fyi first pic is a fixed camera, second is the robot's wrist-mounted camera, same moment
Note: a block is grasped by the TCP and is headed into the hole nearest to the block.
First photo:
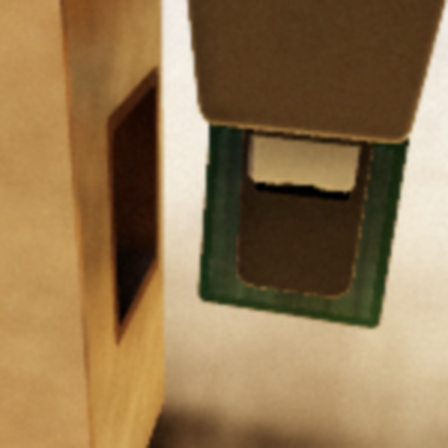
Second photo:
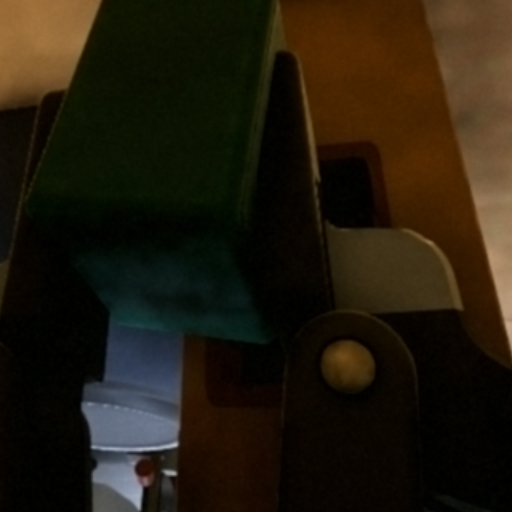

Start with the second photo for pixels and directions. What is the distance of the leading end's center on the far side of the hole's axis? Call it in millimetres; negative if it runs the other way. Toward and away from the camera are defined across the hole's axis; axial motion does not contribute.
5.4

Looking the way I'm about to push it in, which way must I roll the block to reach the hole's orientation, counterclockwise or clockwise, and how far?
Counterclockwise, 9°.

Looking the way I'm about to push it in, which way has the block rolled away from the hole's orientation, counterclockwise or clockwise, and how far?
Clockwise, 9°.

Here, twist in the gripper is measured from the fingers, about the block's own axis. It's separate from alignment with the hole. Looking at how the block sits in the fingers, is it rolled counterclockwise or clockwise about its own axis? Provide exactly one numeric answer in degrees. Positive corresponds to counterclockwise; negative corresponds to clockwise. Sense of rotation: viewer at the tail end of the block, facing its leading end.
-11

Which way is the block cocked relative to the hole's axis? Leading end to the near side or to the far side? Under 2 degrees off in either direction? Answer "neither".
neither
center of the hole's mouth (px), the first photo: (137, 204)
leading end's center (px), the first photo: (214, 192)
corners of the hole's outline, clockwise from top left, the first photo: (155, 82), (156, 255), (118, 330), (111, 134)
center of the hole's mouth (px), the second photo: (298, 261)
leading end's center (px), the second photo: (212, 219)
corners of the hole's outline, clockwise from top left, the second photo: (221, 168), (367, 155), (401, 384), (218, 384)
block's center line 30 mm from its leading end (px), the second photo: (167, 108)
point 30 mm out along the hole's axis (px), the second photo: (272, 167)
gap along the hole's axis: 13.0 mm
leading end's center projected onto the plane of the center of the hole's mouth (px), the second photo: (227, 255)
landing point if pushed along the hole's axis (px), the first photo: (154, 185)

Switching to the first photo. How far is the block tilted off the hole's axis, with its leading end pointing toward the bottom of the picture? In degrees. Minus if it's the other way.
-1

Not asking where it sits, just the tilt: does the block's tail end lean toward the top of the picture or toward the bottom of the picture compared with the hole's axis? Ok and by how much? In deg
down, 1 degree
